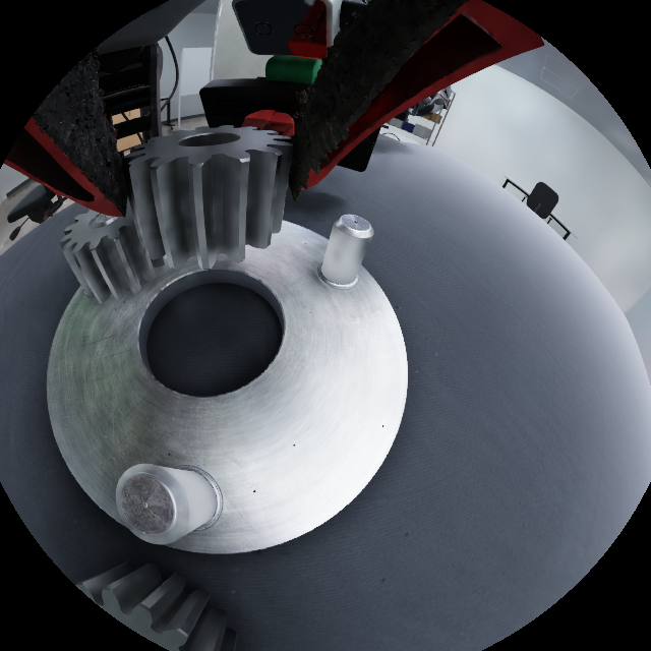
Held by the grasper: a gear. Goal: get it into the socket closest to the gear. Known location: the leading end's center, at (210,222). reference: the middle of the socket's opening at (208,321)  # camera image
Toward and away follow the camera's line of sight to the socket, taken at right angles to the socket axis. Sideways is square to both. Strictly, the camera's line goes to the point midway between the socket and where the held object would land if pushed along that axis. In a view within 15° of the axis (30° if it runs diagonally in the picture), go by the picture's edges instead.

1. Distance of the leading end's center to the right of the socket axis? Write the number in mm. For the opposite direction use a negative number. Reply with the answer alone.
6.0
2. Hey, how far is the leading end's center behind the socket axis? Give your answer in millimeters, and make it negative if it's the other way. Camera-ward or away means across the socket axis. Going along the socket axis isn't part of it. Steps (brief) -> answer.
Leading end at (210,222), socket at (208,321)
Gap along the axis ≈ 26.9 mm
Pushed straight in, it lands at (217,285)
Its miss has a component of 32.0 px away from the viewer
Scale that way ≈ 2.18 px/mm
Offset = 32.0 / 2.18 = 14.7 mm
=> 14.7
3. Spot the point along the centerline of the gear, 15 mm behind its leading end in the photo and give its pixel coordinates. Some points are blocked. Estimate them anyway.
(208,175)
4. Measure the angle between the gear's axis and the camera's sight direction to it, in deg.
59°
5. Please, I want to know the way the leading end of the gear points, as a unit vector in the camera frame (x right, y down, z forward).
[-0.22, 0.58, 0.79]
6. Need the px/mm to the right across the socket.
3.0
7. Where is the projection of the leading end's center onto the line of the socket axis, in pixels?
(192,257)
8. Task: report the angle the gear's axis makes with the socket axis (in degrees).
1°
